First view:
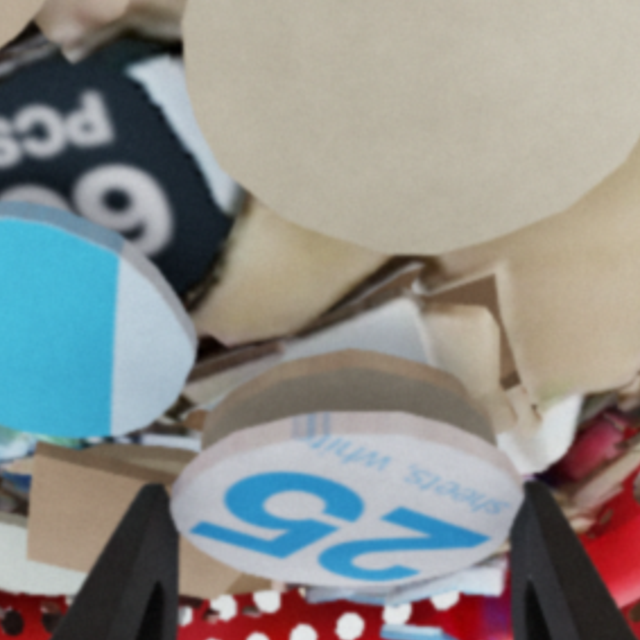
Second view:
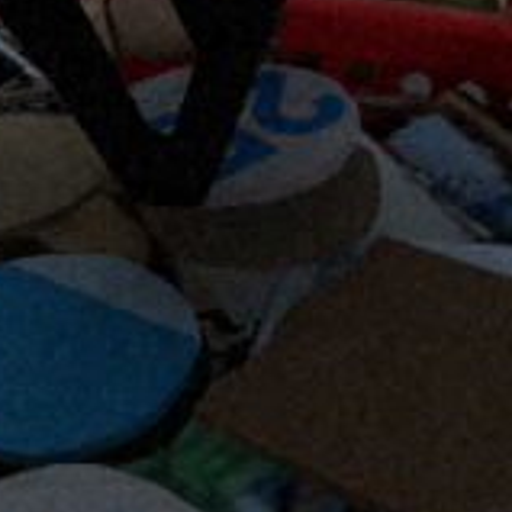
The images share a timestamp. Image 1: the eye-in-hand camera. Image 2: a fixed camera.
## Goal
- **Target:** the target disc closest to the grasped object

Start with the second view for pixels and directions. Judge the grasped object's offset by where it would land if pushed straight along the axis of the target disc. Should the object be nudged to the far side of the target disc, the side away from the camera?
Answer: No
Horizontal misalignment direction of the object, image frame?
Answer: left
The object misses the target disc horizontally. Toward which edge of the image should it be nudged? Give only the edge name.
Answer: right
